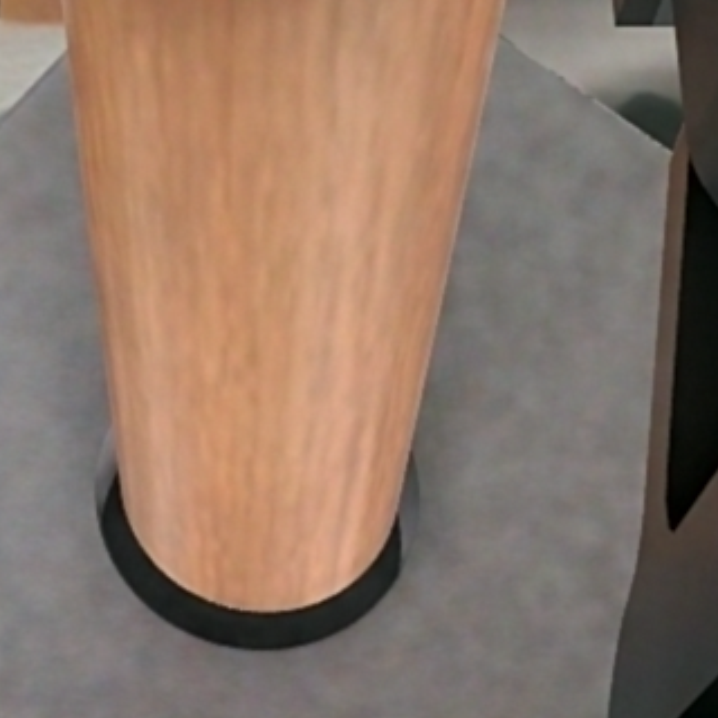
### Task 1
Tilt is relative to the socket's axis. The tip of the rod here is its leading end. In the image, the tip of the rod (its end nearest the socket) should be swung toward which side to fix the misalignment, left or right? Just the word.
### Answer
left
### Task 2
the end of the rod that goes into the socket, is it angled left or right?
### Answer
right
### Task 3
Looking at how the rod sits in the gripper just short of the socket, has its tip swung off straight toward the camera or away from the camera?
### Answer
Its tip has swung 7° toward the camera.
